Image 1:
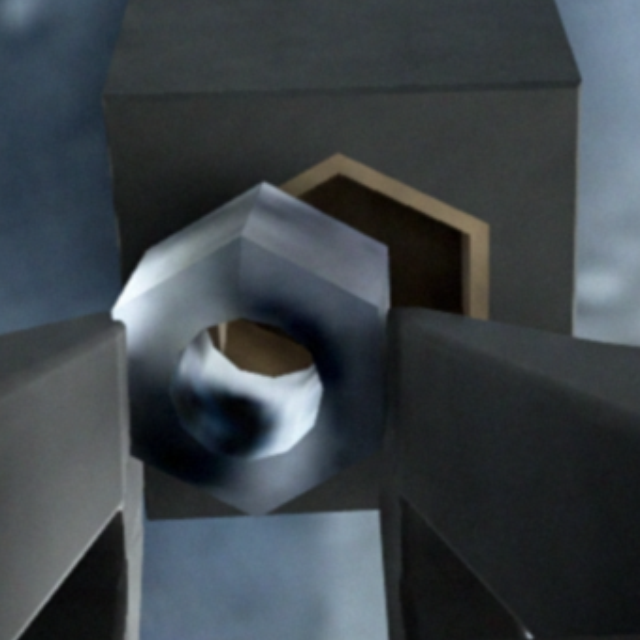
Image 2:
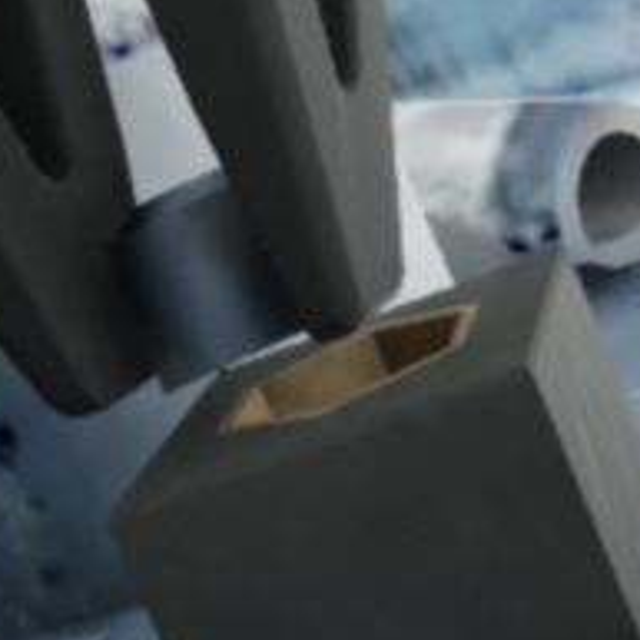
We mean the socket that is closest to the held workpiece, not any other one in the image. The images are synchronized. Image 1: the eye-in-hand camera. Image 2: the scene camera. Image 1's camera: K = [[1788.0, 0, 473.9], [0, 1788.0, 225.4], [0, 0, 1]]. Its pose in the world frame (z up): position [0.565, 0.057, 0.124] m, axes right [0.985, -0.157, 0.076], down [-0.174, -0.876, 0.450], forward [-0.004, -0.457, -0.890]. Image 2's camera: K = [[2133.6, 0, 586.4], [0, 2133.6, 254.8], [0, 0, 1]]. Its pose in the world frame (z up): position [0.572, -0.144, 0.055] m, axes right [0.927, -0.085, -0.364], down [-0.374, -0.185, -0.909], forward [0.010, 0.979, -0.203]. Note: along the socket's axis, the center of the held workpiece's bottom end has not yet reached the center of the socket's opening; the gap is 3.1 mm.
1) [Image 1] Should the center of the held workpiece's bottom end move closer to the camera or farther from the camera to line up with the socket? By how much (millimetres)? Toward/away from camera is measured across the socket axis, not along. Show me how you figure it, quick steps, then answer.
Image 1: leading end at (270, 314), socket at (344, 303)
Image 2: leading end at (276, 343), socket at (349, 367)
Let g be the gap along the axis, d the offset away from image 1's camera, and s the offset to the right in image 1
s ≈ -4.6 mm
In image 1 it looks 0.6 mm out along the axis: 0.49 g + 0.87 d + 0.04 s = 0.6
In image 2 it looks 3.5 mm out along the axis: 0.98 g - 0.2 d - 0.07 s = 3.5
Solving: g = 3.1 mm, d = -0.8 mm
=> farther, 0.8 mm

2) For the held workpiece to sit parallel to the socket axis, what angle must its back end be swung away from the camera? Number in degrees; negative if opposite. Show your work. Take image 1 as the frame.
Leading end at (270, 314)
10 mm back along its center line: (251, 374)
If it were straight, that would be at (266, 401)
The difference has a component of 25.1 px closer to the camera
At about 15.05 px/mm, that's 25.1 / 15.05 = 1.7 mm
Its back end leans asin(1.7 / 10) = 10° that way, so its leading end points farther from the camera
=> +10

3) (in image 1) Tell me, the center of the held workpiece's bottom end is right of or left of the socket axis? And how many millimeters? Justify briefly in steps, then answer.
Leading end at (270, 314), socket at (344, 303)
Gap along the axis ≈ 3.1 mm
Pushed straight in, it lands at (271, 289)
Its miss has a component of 72.6 px left
Scale that way ≈ 15.79 px/mm
Offset = 72.6 / 15.79 = 4.6 mm
=> left, 4.6 mm

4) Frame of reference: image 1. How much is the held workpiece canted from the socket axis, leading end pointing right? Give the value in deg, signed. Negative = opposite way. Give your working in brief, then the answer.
Leading end at (270, 314)
10 mm back along its center line: (251, 374)
If it were straight, that would be at (266, 401)
The difference has a component of 15.3 px left
At about 17.77 px/mm, that's 15.3 / 17.77 = 0.9 mm
Its back end leans asin(0.9 / 10) = 5° that way, so its leading end points right
=> +5
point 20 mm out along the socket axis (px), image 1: (348, 484)
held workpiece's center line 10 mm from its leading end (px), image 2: (215, 214)
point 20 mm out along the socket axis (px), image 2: (235, 101)
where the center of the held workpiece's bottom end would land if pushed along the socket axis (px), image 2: (293, 383)

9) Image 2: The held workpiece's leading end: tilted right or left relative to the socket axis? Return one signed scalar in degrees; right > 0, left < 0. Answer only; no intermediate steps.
+1

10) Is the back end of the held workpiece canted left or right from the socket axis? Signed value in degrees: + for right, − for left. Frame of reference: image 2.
-1
